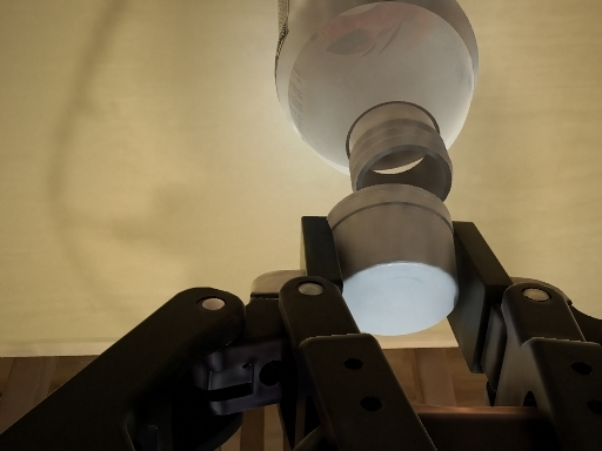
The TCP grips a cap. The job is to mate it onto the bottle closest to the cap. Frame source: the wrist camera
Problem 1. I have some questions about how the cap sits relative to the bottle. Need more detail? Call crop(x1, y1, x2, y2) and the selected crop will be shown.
crop(230, 60, 480, 310)
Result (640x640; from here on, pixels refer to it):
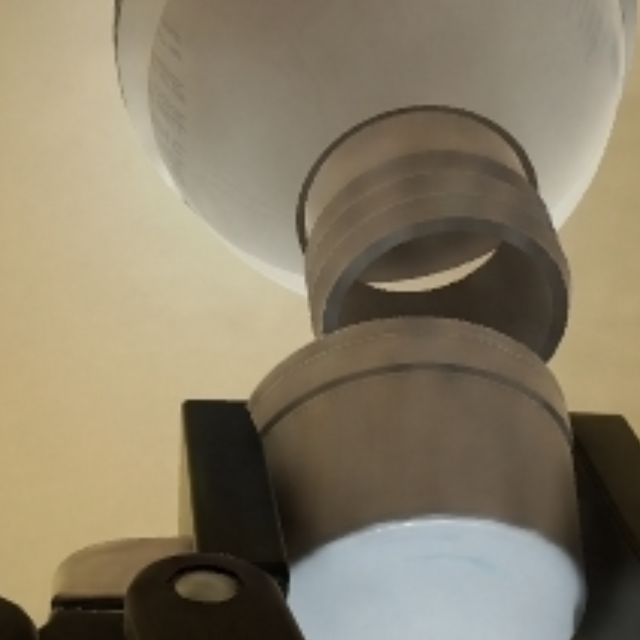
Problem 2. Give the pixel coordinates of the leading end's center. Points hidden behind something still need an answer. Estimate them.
(400, 433)
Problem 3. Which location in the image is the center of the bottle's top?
(444, 322)
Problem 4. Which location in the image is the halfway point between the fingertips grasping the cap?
(391, 494)
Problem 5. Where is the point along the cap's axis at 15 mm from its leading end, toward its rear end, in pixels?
(416, 549)
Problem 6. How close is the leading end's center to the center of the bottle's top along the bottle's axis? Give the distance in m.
0.0085 m
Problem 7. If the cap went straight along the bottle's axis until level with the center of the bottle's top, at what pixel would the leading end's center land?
(390, 382)
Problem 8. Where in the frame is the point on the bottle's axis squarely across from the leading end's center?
(457, 372)
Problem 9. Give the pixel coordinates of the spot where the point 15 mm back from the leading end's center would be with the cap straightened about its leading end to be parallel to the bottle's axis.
(420, 534)
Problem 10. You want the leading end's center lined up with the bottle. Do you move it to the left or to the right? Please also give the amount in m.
0.0067 m right
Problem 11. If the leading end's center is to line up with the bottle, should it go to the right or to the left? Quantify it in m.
0.0067 m right
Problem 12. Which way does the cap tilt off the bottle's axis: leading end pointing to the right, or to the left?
Right
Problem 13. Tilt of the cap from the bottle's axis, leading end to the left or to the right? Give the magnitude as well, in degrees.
3 degrees right
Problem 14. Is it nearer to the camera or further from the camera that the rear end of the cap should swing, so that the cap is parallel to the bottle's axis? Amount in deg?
7 degrees nearer
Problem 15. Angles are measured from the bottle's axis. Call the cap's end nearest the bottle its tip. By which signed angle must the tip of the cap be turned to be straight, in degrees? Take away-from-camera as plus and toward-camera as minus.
+7°
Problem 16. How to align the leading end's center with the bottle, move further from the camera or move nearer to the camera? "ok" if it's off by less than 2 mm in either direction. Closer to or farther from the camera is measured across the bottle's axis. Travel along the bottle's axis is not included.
Nearer
